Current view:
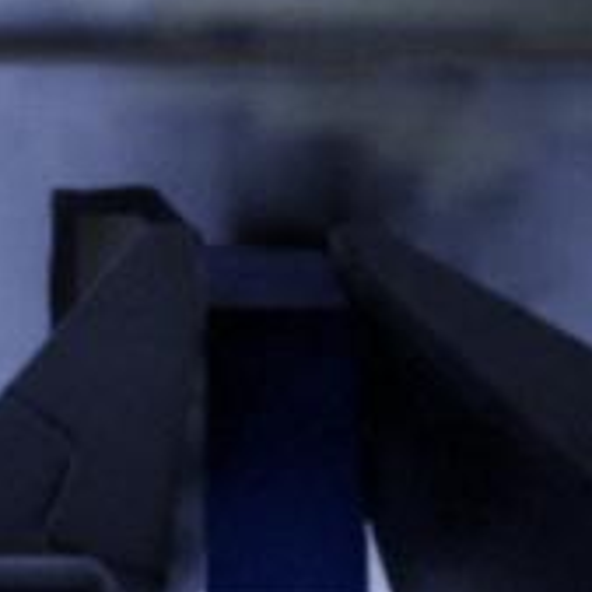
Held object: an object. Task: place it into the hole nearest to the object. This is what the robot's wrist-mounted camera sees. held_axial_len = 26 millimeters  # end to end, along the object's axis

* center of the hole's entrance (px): (126, 312)
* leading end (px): (241, 335)
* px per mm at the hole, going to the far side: 10.6
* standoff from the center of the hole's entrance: 2 mm
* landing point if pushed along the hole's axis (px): (238, 327)

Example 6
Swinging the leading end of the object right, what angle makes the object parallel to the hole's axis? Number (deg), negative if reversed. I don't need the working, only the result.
-1

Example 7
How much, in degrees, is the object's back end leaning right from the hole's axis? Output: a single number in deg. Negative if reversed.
-1

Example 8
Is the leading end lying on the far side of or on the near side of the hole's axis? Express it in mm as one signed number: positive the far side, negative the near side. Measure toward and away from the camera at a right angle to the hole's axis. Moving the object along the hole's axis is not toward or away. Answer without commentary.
4

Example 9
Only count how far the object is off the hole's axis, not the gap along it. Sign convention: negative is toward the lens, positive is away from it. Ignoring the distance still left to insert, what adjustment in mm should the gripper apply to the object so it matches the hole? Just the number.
-4

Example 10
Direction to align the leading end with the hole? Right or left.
left

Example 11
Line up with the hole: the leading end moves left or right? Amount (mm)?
11 mm left
